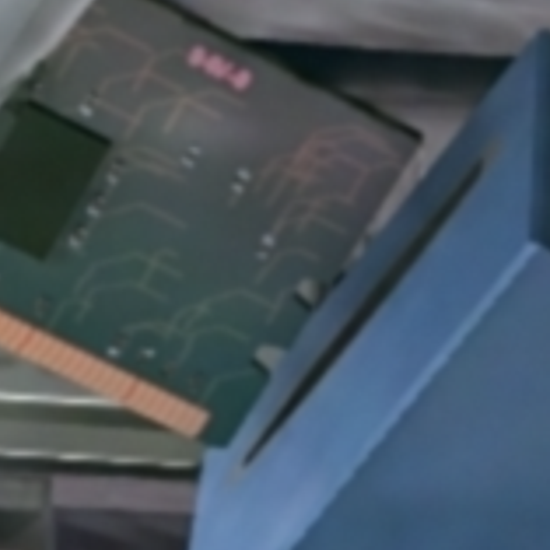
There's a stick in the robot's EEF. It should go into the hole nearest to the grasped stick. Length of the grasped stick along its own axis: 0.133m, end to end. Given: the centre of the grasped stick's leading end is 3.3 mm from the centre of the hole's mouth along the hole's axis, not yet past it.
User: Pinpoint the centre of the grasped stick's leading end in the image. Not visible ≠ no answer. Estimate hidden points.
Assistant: (321, 297)
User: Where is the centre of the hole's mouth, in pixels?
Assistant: (359, 319)
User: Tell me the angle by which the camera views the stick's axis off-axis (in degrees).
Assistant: 79°
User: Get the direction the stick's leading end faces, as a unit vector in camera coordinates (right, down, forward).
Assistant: [0.87, 0.41, 0.29]
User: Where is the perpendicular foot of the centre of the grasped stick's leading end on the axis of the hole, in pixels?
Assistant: (322, 296)
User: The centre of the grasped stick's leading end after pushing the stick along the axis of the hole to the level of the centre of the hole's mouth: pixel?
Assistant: (358, 320)
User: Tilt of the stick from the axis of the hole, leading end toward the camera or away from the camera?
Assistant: Toward
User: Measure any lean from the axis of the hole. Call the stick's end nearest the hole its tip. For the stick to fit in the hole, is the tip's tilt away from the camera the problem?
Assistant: No
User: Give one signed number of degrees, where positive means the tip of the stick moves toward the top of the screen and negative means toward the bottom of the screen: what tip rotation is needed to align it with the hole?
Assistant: -5
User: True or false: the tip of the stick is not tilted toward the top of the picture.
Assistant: False
